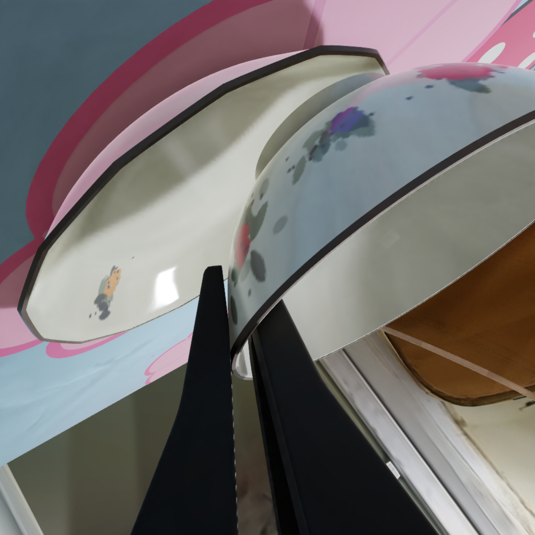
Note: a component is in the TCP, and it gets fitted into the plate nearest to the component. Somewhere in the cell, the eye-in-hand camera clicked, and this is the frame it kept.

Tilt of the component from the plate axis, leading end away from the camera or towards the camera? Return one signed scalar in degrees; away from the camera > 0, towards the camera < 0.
+10
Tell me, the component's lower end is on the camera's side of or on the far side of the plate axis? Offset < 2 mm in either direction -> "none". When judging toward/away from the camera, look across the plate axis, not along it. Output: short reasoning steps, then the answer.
Leading end at (328, 143), plate at (227, 221)
Gap along the axis ≈ 6.3 mm
Pushed straight in, it lands at (312, 124)
Its miss has a component of 21.7 px towards the camera
Scale that way ≈ 1.32 px/mm
Offset = 21.7 / 1.32 = 16.4 mm
So: Camera's side
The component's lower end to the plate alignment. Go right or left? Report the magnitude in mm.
Left, 32.8 mm
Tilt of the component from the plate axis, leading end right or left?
Right
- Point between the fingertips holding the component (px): (232, 272)
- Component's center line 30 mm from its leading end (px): (401, 241)
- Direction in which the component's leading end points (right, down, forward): [-0.49, -0.80, 0.36]
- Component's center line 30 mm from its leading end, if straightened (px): (409, 240)
